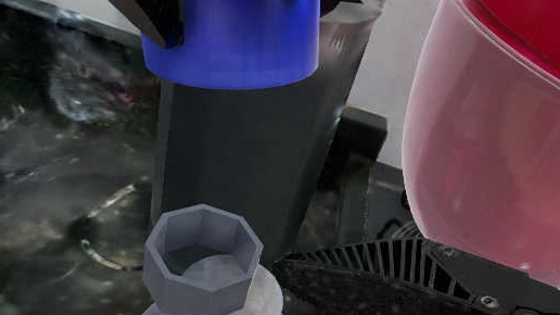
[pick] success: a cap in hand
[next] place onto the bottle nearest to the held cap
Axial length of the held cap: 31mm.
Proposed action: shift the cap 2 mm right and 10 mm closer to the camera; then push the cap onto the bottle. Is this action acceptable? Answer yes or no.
No. Tilt the cap's rear end 14° right and 13° closer to the camera, pivoting on its bottom. Then make that move, and slide it straight on.
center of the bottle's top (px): [207, 244]
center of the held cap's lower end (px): [234, 63]
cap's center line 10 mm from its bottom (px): [230, 2]
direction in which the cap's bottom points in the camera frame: [-0.06, 0.83, 0.55]
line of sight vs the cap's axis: 74°
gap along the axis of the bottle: 38 mm
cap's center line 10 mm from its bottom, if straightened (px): [244, 9]
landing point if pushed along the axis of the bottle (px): [206, 211]
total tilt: 19°
